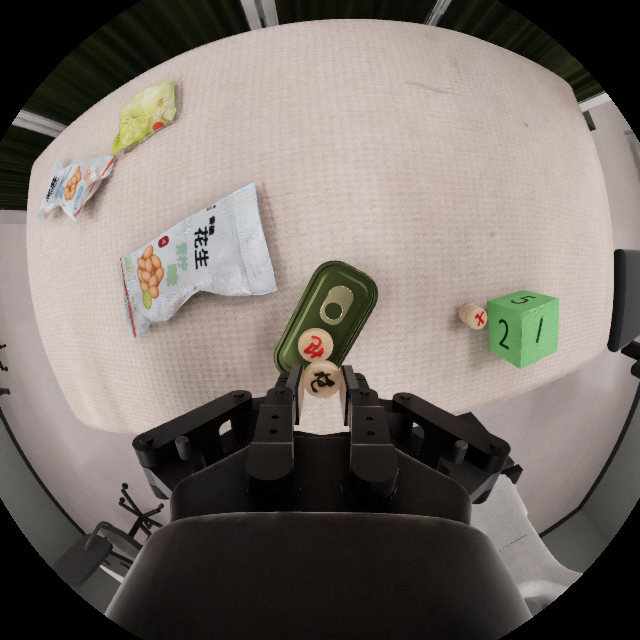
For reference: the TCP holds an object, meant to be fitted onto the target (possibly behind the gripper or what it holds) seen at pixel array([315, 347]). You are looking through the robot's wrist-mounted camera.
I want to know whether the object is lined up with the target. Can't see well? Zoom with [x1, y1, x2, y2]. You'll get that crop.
[260, 280, 380, 400]
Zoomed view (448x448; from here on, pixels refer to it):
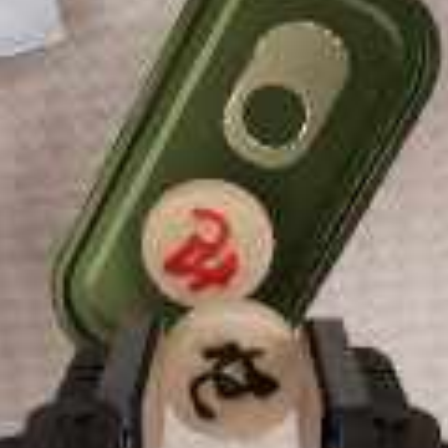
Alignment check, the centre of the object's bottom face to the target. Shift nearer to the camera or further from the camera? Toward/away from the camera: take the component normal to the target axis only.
Nearer
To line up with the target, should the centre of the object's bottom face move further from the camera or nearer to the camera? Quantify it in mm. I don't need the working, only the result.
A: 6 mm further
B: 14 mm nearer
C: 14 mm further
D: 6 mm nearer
B
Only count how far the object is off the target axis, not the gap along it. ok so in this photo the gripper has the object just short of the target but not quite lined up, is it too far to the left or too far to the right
too far to the right
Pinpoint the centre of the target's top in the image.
(206, 252)
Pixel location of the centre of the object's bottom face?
(231, 358)
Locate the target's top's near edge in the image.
(209, 191)
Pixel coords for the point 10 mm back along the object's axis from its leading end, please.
(231, 382)
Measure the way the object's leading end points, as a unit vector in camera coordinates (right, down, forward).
[0.01, -0.19, 0.98]
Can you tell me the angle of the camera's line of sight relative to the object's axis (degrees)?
24
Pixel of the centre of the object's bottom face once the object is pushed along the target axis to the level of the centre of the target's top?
(232, 325)
